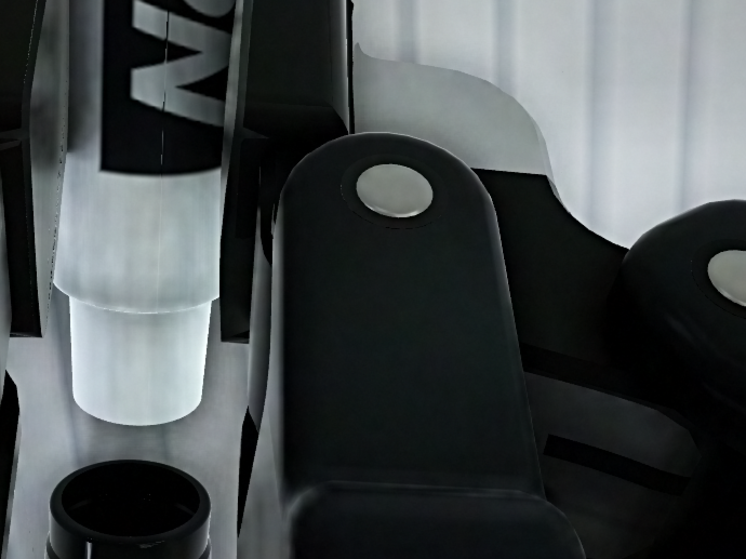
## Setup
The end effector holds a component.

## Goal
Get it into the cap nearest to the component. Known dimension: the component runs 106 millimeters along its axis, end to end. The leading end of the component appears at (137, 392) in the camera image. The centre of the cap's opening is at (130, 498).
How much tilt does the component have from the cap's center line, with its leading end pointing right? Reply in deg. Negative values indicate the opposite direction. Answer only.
0
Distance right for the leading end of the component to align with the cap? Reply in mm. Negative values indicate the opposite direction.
-0.2
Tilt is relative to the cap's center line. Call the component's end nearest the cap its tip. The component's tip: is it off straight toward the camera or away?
Away, by 2°.
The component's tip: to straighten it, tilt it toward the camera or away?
Toward, by 2°.
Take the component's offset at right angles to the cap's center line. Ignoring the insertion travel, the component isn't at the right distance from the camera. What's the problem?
It's too far from the camera.
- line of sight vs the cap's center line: 58 degrees
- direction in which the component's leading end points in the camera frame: [-0.06, 0.91, 0.40]
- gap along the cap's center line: 10.5 mm
